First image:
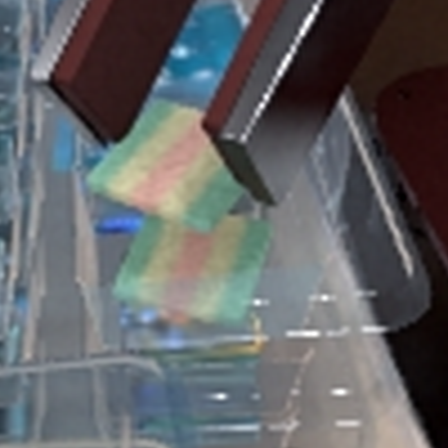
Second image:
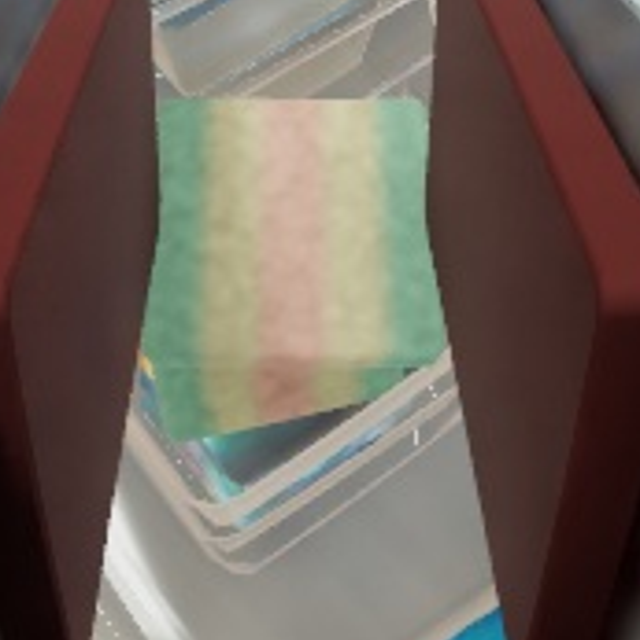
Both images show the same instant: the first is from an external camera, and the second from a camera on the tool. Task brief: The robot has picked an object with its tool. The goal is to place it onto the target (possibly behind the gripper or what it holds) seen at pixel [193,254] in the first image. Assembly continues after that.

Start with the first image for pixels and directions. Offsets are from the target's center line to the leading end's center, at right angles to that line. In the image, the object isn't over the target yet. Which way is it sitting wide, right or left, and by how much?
Left, 1.5 mm
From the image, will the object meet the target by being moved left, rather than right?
No
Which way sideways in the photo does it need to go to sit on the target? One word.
right
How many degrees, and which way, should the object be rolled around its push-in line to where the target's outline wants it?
13.9° counterclockwise.
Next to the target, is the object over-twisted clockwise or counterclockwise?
clockwise
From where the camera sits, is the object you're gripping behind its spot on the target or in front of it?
Behind
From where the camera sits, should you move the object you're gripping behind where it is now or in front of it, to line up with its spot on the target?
In front
